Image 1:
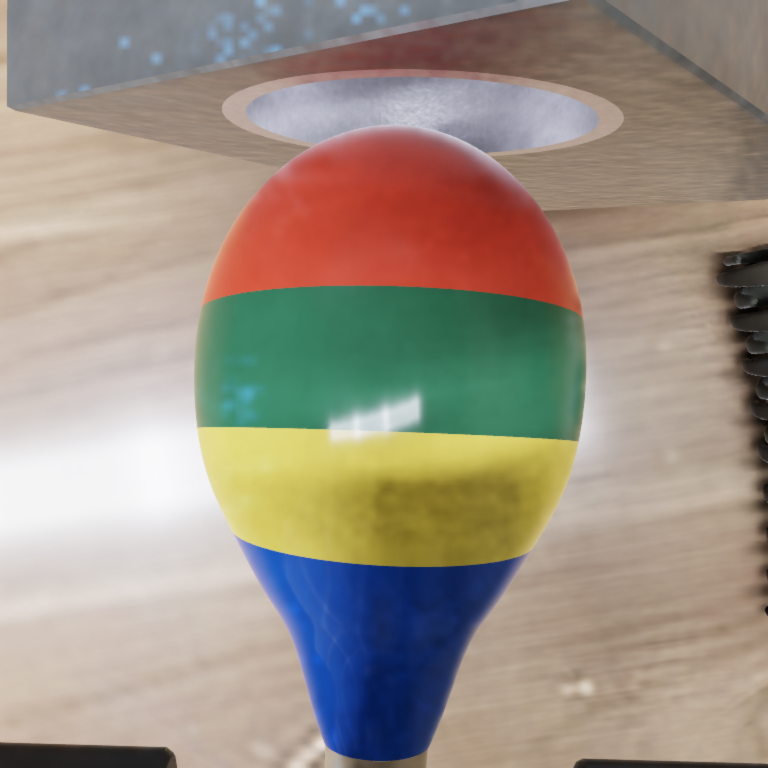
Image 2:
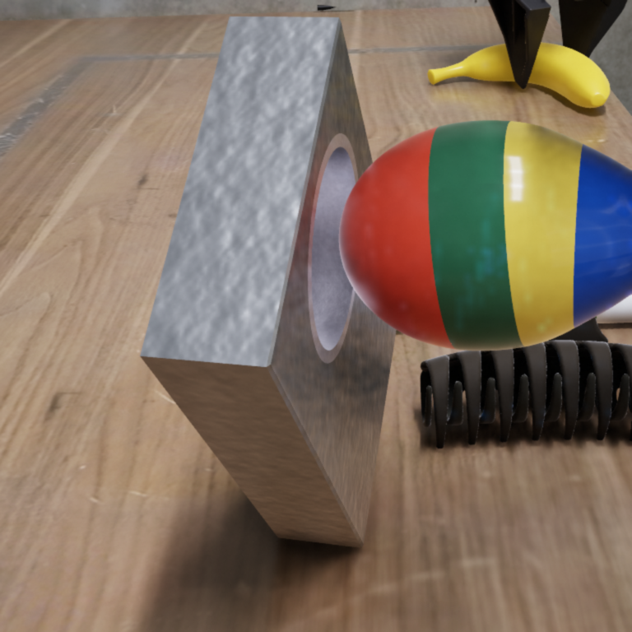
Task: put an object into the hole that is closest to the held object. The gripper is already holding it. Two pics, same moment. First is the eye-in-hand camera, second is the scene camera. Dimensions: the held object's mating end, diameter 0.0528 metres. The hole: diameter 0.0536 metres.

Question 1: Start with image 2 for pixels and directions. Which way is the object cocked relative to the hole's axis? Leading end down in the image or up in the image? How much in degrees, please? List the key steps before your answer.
Leading end at (341, 240)
50 mm back along its center line: (537, 235)
If it were straight, that would be at (537, 251)
The difference has a component of 15.7 px up in the image
At about 4.05 px/mm, that's 15.7 / 4.05 = 3.9 mm
Its back end leans asin(3.9 / 50) = 4° that way, so its leading end points down in the image
So: down, 4°
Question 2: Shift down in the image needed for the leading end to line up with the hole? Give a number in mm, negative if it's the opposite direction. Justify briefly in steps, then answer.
Leading end at (341, 240), hole at (336, 249)
Gap along the axis ≈ 2.3 mm
Pushed straight in, it lands at (333, 239)
Its miss has a component of 9.5 px up in the image
Scale that way ≈ 3.82 px/mm
Offset = 9.5 / 3.82 = 2.5 mm
So: +2.5
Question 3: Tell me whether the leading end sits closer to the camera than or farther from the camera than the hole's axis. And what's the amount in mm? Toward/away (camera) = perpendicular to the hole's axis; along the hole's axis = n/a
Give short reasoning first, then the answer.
Image 2: leading end at (341, 240), hole at (336, 249)
Image 1: leading end at (399, 131), hole at (421, 122)
Let g be the gap along the axis, d the offset away from image 2's camera, and s the offset downward in image 2
s ≈ -2.5 mm
In image 2 it looks 1.2 mm out along the axis: 0.98 g + 0.22 d = 1.2
In image 1 it looks -3.3 mm across the axis (right is positive): 0.91 d - 0.42 s = -3.3
Solving: g = 2.3 mm, d = -4.8 mm
So: closer, 4.8 mm
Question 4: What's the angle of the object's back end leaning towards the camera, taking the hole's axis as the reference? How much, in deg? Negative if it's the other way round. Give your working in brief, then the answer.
If it were straight, the object would be seen about 78° from end-on
It's seen about 75° from end-on
Its back end leans 78 - 75 = 3° closer to the camera, so its leading end points farther from the camera
So: +3
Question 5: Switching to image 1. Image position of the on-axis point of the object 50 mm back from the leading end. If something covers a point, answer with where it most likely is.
(386, 465)
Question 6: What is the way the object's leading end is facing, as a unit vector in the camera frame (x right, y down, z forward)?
[0.04, -1.00, 0.02]
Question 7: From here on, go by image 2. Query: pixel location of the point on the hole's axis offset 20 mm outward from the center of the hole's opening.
(411, 253)
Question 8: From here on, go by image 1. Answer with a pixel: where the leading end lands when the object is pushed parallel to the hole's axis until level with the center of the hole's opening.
(399, 116)
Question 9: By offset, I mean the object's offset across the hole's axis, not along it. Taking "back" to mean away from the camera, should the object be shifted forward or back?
back
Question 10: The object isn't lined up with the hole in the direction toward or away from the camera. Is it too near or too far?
Too near
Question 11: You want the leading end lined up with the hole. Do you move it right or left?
right
